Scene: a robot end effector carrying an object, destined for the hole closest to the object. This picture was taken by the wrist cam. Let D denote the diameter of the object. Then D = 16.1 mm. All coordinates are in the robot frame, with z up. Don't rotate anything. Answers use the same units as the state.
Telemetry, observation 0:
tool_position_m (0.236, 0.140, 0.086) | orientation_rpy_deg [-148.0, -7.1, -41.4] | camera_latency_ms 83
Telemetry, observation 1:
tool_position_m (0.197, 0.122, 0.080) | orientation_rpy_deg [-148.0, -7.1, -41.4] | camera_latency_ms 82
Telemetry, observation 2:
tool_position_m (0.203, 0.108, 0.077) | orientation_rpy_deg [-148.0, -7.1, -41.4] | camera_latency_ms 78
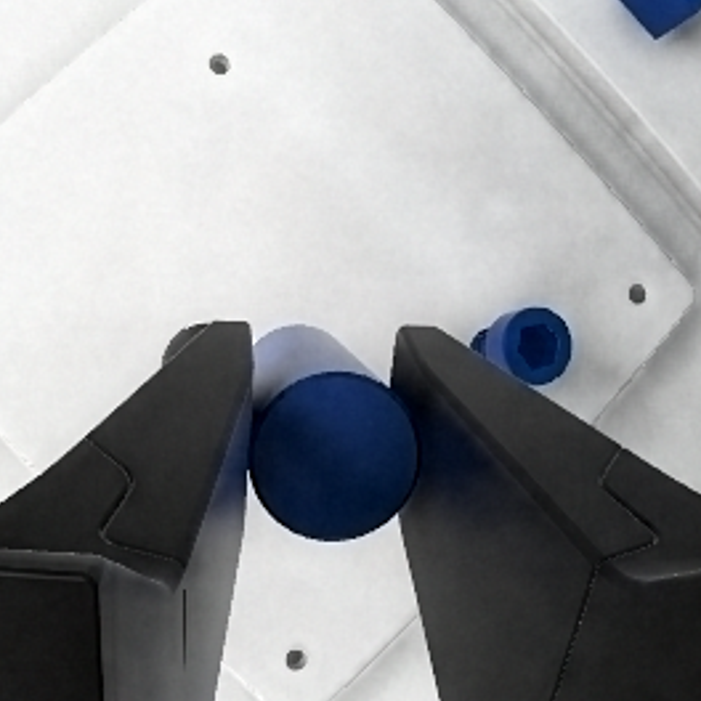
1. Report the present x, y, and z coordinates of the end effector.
(0.203, 0.108, 0.077)

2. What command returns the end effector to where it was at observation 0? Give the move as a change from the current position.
(0.033, 0.032, 0.009)
